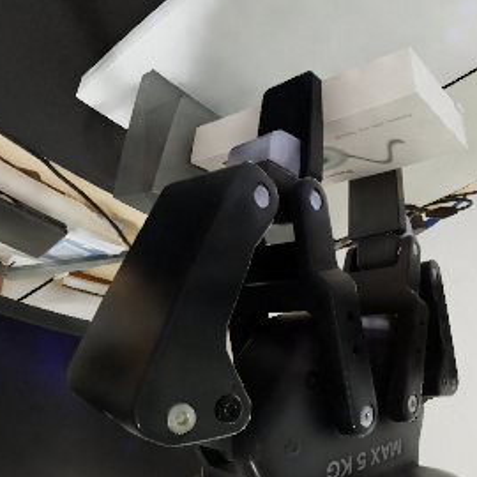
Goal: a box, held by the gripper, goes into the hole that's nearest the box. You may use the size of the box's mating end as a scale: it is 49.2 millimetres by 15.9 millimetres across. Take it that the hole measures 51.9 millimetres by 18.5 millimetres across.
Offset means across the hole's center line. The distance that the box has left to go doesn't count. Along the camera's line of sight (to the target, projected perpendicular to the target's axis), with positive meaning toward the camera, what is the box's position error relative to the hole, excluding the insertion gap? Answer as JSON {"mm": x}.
{"mm": 2}
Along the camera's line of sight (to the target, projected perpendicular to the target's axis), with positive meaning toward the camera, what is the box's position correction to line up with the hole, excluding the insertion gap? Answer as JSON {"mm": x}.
{"mm": -2}
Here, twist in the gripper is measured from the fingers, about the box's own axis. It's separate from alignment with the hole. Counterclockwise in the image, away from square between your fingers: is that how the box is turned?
Yes
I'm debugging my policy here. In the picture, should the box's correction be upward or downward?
Downward
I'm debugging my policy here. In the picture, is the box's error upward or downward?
Upward
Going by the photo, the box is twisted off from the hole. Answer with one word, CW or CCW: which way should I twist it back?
CW
